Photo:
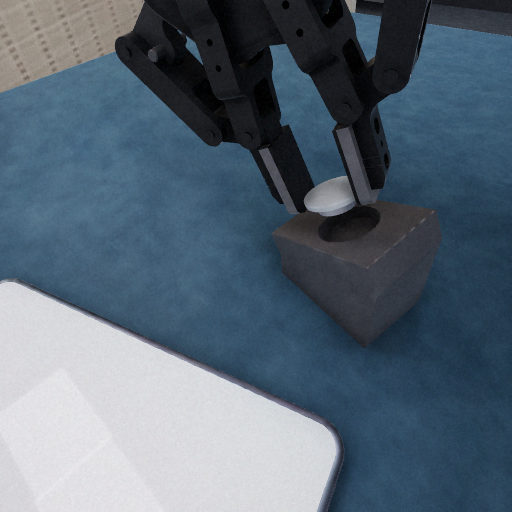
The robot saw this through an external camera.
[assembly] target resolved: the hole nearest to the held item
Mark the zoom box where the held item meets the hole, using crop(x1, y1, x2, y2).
crop(280, 140, 410, 270)
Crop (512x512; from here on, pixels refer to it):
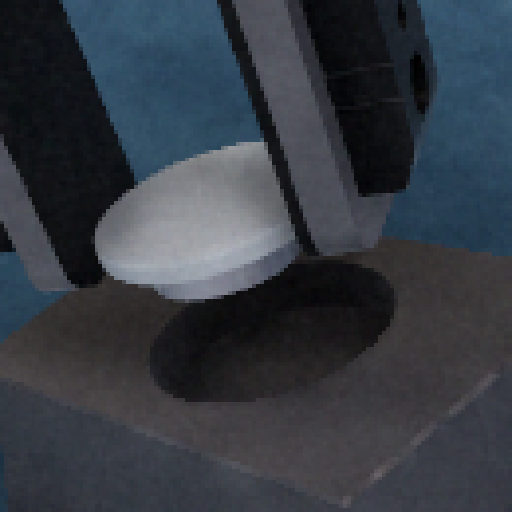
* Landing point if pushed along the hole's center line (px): [250, 324]
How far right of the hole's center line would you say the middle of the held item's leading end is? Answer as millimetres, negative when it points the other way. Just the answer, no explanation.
-2
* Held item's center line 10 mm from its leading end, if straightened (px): [203, 186]
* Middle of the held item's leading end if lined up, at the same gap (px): [245, 262]
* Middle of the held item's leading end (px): [227, 258]
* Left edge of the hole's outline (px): [148, 369]
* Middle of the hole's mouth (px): [267, 329]
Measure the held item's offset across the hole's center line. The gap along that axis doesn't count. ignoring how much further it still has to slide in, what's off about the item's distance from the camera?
it's too far
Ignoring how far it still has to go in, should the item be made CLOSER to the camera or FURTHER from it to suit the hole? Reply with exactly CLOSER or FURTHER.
CLOSER
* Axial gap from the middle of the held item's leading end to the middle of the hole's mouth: 10 mm
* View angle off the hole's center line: 60.6 degrees
